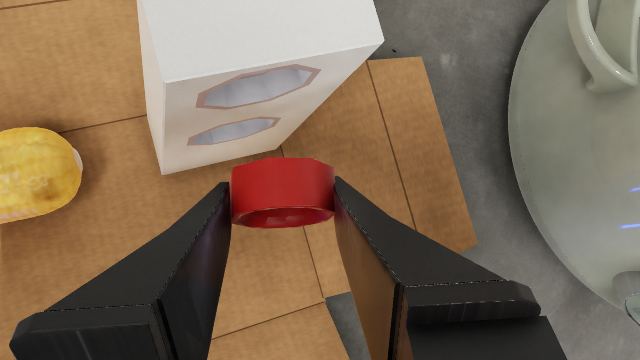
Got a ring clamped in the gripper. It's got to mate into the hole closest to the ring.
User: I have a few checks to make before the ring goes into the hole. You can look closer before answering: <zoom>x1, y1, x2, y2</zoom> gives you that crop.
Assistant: <zoom>180, 20, 390, 230</zoom>
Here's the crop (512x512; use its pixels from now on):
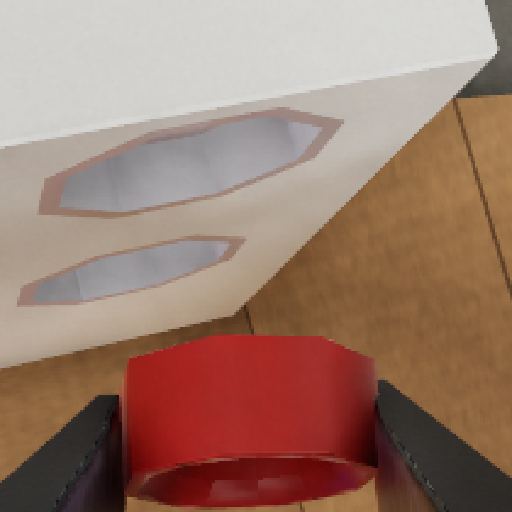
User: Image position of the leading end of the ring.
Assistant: (245, 372)
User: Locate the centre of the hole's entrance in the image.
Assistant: (189, 168)
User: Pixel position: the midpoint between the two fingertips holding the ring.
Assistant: (248, 407)
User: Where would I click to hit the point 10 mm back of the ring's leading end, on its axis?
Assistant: (249, 446)
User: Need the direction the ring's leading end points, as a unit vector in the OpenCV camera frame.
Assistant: [-0.07, -0.96, 0.27]
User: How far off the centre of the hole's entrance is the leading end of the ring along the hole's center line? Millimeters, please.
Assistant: 28 mm
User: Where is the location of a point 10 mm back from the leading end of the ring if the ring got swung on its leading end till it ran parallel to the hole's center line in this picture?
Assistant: (265, 445)
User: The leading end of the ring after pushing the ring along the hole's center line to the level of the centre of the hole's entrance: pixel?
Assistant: (191, 172)
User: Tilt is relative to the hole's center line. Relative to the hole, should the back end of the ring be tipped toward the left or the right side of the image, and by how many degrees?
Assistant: Toward the right side, 12 degrees
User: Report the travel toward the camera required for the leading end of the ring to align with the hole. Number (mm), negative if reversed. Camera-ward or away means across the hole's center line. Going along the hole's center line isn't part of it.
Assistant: 3
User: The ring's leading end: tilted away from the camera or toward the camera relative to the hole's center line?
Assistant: away
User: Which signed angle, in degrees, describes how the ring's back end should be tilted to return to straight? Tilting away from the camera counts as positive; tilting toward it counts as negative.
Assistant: +11°
